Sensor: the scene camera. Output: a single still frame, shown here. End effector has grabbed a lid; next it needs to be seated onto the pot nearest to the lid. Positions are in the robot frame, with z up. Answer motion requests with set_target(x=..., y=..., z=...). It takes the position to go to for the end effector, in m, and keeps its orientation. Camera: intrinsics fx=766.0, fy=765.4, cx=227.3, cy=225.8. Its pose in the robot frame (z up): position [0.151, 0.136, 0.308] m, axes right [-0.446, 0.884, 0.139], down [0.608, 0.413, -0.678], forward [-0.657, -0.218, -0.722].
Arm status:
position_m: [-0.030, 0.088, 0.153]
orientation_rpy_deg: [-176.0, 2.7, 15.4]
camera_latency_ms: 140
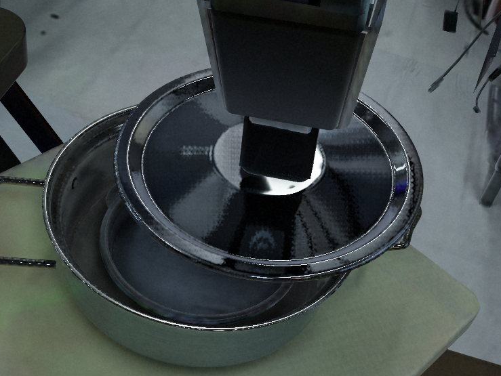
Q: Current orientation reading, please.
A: [-176.0, 2.7, 15.4]
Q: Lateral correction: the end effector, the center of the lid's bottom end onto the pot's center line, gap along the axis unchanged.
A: set_target(x=-0.009, y=0.077, z=0.153)
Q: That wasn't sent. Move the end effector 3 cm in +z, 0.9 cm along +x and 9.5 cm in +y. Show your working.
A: Now at [-0.030, 0.088, 0.153]
Move by [0.009, 0.095, 0.030]
x: -0.030 + 0.009 = -0.021
y: 0.088 + 0.095 = 0.183
z: 0.153 + 0.030 = 0.183
Final answer: set_target(x=-0.021, y=0.183, z=0.183)
